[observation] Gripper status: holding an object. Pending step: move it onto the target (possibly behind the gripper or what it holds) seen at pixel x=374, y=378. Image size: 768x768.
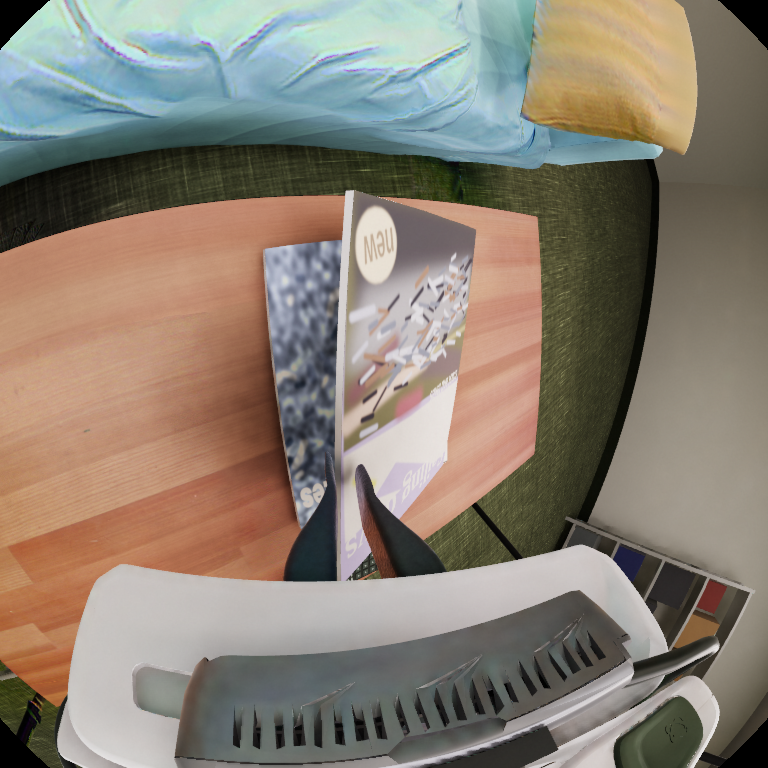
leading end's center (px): [413, 388]
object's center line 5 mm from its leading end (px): [419, 390]
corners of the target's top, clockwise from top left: [251, 237], [440, 234], [447, 460], [303, 534]
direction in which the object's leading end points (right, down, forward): [-0.86, -0.25, 0.44]
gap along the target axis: 76.3 mm
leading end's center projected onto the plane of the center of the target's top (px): [358, 371]
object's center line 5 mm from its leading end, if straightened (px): [418, 390]
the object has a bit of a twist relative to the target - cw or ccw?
cw
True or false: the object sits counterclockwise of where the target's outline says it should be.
False.
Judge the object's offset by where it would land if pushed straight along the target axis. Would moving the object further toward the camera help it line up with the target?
No
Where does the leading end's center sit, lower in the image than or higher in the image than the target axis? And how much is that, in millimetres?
higher, 1.7 mm
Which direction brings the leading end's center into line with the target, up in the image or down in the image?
down
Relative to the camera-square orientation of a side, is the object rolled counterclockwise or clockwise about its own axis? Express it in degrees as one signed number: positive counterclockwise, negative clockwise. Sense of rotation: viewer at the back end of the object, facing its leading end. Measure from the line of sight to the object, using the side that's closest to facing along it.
25
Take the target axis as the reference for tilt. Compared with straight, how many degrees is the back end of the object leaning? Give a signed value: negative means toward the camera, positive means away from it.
+23°
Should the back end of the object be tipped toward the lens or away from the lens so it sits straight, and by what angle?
Toward the lens, 23°
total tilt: 23°
